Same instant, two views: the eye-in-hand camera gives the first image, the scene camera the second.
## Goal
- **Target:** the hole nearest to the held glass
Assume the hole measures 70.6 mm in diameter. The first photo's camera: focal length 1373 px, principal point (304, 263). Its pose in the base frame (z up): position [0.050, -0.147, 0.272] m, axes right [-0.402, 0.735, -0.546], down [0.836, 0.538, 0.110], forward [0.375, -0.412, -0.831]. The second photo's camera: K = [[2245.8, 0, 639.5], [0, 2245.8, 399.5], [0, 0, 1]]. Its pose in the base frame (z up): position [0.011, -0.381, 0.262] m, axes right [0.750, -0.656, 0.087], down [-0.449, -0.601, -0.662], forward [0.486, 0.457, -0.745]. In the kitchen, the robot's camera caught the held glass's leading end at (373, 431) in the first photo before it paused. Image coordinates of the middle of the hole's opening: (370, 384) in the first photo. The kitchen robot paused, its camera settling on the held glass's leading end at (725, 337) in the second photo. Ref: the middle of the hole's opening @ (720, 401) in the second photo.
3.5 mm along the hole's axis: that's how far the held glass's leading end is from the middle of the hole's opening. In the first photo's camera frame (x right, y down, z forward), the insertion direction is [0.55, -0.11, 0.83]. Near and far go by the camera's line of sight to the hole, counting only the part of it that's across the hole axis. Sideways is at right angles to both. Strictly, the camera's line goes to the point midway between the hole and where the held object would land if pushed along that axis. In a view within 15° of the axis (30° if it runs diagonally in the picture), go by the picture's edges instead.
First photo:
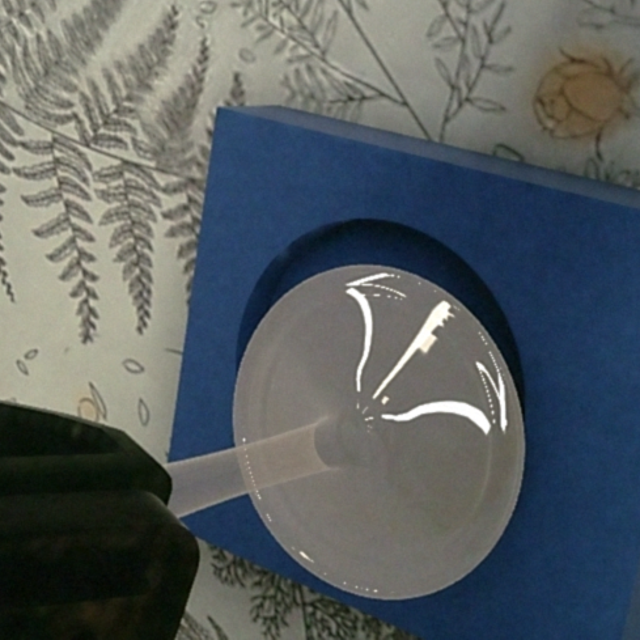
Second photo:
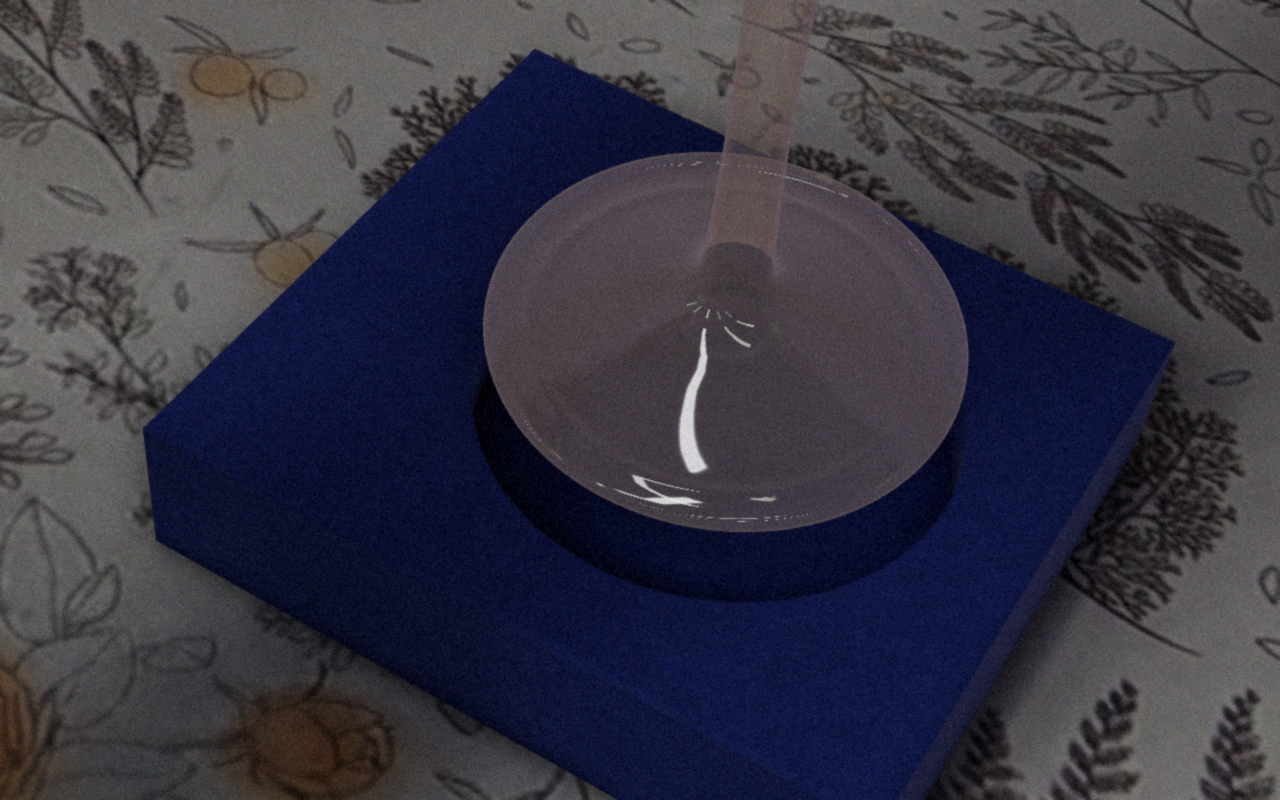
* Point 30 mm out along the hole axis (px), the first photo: (292, 413)
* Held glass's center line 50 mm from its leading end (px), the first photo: (231, 473)
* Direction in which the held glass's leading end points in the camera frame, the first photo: [0.55, -0.05, 0.83]
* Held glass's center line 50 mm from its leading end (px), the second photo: (766, 84)
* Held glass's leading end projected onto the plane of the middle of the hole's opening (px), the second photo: (723, 353)
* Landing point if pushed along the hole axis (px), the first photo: (381, 427)

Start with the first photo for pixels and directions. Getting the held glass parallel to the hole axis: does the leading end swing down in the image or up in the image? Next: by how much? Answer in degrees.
Up, 3°
